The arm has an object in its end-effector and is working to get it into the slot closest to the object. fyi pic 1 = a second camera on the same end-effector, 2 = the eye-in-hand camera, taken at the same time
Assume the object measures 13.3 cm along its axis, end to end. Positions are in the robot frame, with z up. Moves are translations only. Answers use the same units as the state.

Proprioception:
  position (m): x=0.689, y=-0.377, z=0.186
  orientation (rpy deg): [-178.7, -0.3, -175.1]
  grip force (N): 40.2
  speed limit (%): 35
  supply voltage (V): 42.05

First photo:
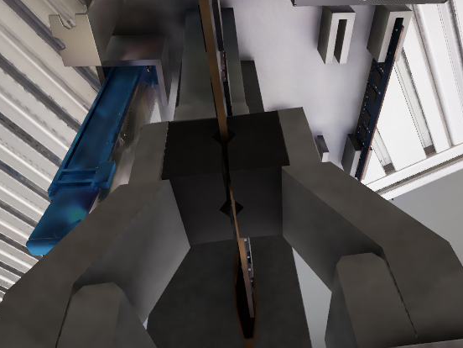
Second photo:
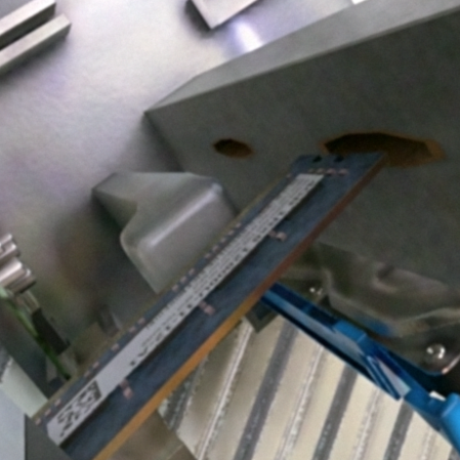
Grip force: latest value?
40.2 N
